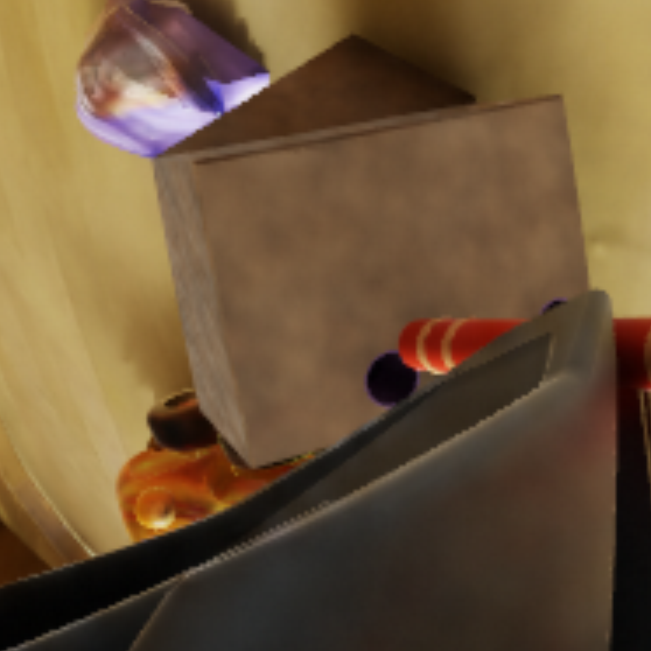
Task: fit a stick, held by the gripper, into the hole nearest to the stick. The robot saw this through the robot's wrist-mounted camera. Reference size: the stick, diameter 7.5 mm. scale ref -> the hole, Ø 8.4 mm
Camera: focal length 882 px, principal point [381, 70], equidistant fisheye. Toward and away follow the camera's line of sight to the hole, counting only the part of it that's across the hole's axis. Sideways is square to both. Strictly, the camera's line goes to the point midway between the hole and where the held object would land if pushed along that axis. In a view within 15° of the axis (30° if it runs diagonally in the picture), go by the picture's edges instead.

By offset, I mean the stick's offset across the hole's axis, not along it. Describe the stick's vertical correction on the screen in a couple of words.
Move it down
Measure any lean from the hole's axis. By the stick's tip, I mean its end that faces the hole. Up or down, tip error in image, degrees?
Down 8.5°
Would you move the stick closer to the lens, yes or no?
No
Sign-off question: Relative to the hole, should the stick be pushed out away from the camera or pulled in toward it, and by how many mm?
Out away from the camera, 4 mm
